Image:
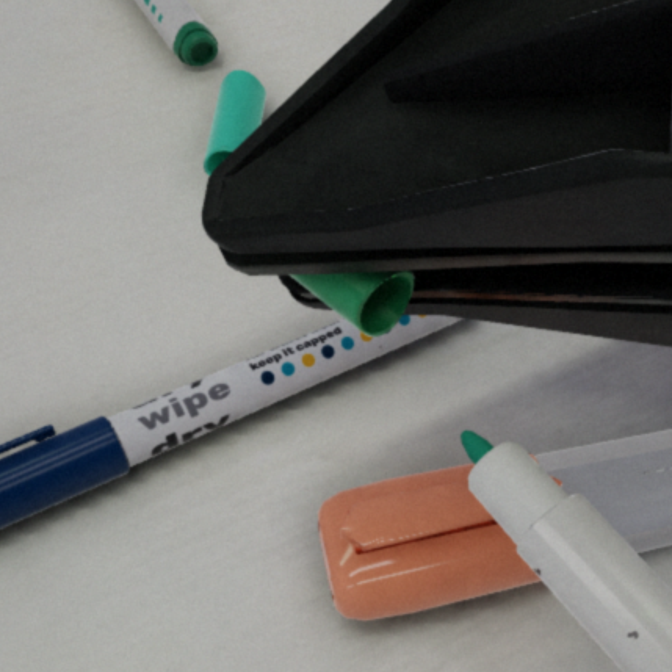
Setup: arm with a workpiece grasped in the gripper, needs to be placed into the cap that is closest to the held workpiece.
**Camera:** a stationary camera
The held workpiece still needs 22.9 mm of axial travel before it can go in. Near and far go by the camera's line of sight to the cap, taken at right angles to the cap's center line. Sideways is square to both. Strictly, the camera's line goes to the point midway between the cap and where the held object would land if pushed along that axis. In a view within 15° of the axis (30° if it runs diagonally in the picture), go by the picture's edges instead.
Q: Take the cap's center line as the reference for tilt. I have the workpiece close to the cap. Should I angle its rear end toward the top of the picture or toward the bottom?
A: Top

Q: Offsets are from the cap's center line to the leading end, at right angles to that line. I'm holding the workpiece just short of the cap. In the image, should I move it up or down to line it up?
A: up

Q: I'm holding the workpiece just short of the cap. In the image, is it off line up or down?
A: down

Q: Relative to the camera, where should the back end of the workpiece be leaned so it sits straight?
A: Toward the camera
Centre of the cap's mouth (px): [386, 304]
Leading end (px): [462, 432]
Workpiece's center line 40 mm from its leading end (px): [657, 646]
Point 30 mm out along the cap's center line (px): [531, 416]
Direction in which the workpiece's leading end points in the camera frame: [-0.66, -0.66, 0.35]
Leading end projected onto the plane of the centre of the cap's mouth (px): [355, 345]
